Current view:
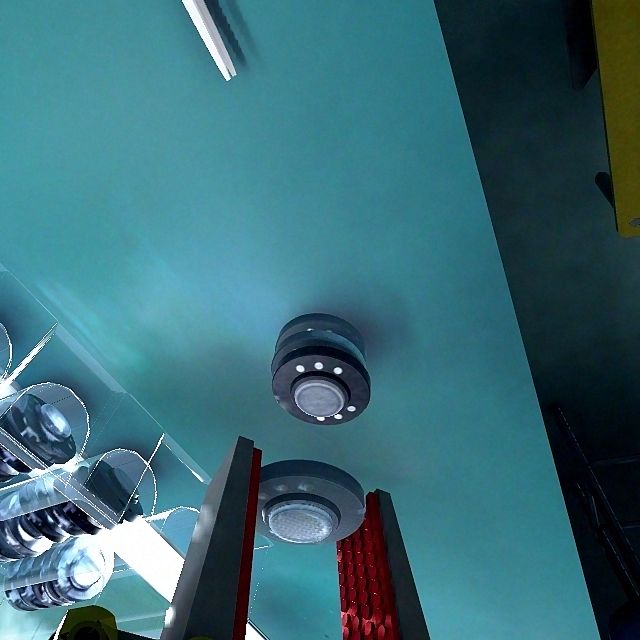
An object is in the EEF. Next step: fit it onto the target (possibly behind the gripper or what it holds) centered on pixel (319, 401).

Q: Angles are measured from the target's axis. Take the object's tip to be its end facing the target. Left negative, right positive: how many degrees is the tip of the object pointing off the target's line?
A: -5°
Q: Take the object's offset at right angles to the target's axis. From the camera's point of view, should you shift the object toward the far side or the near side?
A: The far side
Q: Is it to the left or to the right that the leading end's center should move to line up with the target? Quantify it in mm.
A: left, 0.3 mm
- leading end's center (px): [303, 496]
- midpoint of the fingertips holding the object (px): [299, 497]
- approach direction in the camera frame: [0.13, -0.60, 0.79]
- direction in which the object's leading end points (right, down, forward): [0.04, -0.62, 0.78]
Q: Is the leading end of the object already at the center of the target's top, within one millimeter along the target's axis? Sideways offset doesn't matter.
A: no
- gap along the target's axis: 40.9 mm
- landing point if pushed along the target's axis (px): [320, 396]
